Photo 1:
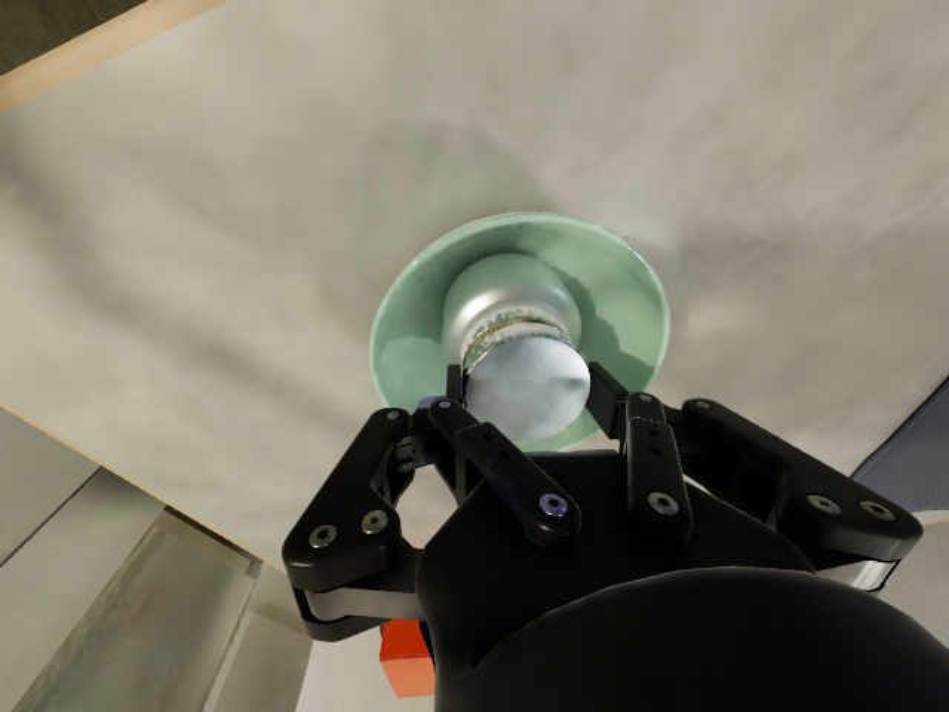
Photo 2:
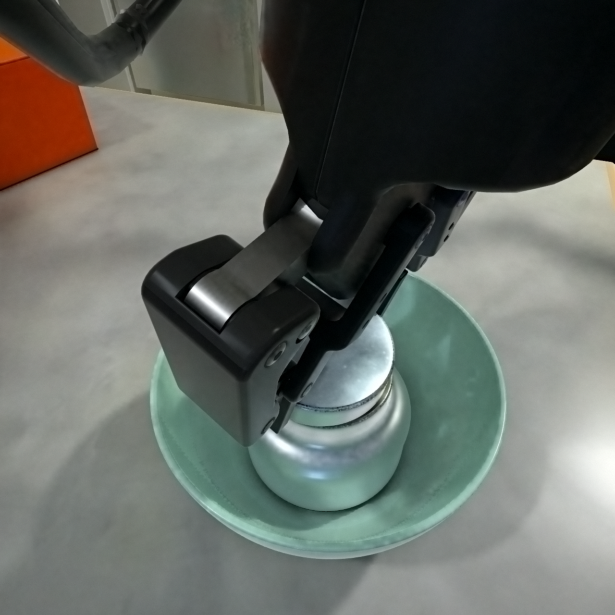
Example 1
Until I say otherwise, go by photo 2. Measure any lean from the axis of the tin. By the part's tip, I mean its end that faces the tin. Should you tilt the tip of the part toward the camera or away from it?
toward
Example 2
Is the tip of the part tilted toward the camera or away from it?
away
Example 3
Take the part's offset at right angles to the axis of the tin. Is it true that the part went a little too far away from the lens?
Yes
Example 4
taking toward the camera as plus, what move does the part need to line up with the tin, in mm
+1.5 mm
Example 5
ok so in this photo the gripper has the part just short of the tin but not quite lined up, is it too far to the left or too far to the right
too far to the left
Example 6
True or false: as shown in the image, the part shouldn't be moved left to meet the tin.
True
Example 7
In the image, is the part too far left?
Yes
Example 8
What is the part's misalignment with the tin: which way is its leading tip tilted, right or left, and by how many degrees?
Left, 7 degrees
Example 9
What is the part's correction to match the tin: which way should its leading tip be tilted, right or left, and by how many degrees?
Right, 7 degrees
